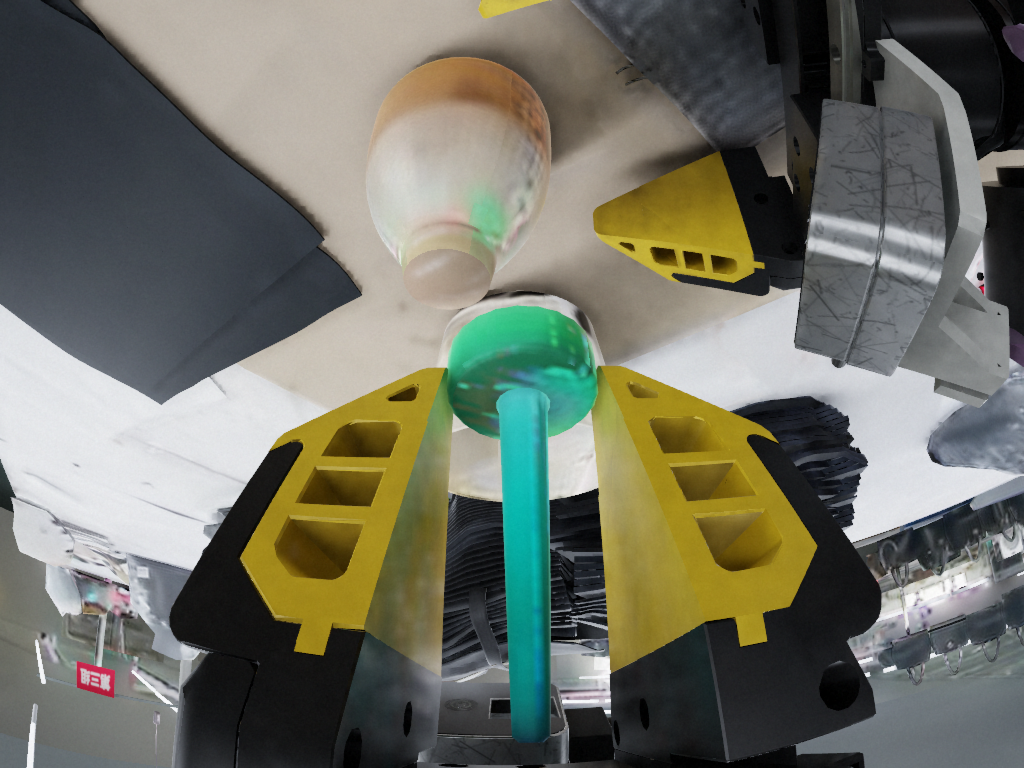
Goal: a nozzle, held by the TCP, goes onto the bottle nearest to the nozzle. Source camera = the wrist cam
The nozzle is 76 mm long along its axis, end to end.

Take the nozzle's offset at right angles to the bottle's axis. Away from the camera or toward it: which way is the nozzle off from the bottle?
toward
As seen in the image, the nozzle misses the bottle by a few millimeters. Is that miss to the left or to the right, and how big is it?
To the right, 18.6 mm
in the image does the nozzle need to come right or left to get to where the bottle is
left
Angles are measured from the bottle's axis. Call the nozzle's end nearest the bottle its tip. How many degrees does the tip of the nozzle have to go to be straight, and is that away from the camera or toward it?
9°, toward the camera
